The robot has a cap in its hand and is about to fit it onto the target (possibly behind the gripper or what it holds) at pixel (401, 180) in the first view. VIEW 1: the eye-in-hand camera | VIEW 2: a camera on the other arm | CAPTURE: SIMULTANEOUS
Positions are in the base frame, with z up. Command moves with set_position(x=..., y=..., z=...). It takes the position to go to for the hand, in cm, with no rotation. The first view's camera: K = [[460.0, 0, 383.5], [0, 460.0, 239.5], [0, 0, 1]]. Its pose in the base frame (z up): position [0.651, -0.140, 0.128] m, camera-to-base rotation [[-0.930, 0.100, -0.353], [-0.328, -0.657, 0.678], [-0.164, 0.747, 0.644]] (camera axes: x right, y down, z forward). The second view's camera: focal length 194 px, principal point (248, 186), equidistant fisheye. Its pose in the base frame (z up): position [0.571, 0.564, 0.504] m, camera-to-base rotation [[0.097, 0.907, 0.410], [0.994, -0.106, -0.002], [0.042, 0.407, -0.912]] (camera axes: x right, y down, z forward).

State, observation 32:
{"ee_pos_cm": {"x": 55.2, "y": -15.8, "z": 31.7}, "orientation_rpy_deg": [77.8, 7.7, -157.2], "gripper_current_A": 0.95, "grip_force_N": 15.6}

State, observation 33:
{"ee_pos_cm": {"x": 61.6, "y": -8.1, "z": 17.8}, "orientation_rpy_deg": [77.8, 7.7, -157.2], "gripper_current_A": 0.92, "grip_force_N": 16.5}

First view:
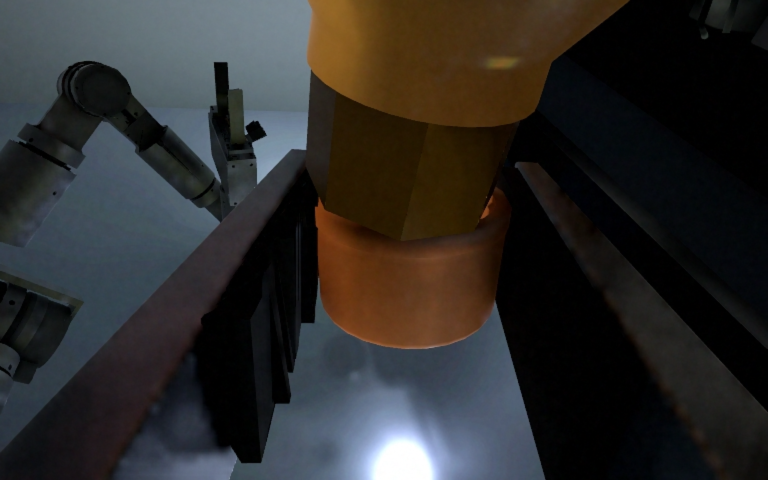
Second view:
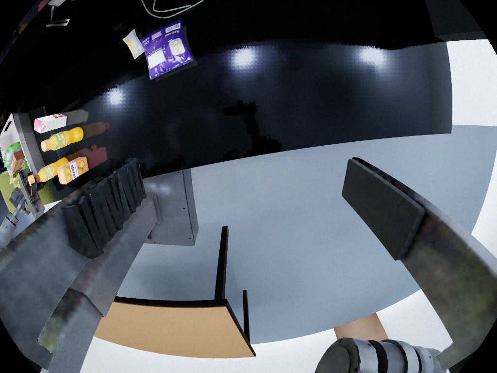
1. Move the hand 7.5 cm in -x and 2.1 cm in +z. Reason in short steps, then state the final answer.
Now at {"x": 61.6, "y": -8.1, "z": 17.8}
Move by {"x": -7.5, "y": 0.0, "z": 2.1}
x: 61.6 - 7.5 = 54.1
y: -8.1 + 0.0 = -8.1
z: 17.8 + 2.1 = 19.9
So: set_position(x=54.1, y=-8.1, z=19.9)
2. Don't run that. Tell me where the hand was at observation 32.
{"x": 55.2, "y": -15.8, "z": 31.7}
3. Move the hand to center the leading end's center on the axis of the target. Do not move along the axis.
set_position(x=62.1, y=-8.7, z=17.8)
